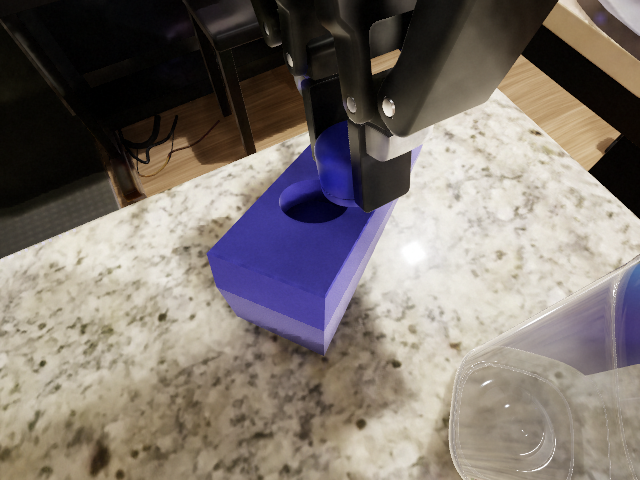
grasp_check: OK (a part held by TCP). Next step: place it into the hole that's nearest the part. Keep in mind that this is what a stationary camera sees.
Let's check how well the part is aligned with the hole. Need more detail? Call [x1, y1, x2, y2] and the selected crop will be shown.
[260, 80, 520, 340]
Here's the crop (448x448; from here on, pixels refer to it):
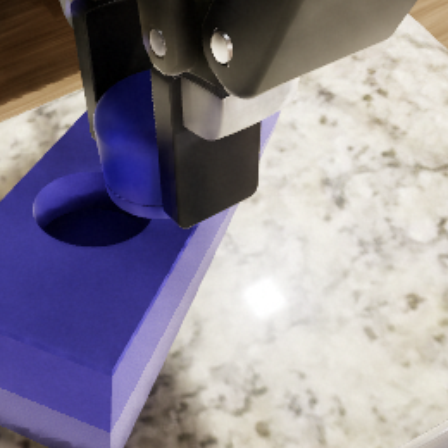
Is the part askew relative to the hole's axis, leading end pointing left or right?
right
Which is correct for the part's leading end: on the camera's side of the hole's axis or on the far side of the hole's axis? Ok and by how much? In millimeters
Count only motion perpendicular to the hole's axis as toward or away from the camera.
camera's side, 3 mm
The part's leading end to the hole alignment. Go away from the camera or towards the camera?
away
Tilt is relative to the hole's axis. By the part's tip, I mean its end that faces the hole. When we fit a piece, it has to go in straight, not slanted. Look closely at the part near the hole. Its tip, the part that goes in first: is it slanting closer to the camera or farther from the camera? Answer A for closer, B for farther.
B
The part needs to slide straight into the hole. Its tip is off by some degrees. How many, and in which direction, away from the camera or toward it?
4.6 degrees, away from the camera.
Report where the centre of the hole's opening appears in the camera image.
(93, 206)
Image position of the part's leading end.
(167, 176)
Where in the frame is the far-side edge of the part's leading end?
(166, 138)
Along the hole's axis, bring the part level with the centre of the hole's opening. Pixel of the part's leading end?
(163, 216)
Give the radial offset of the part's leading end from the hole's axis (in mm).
19 mm
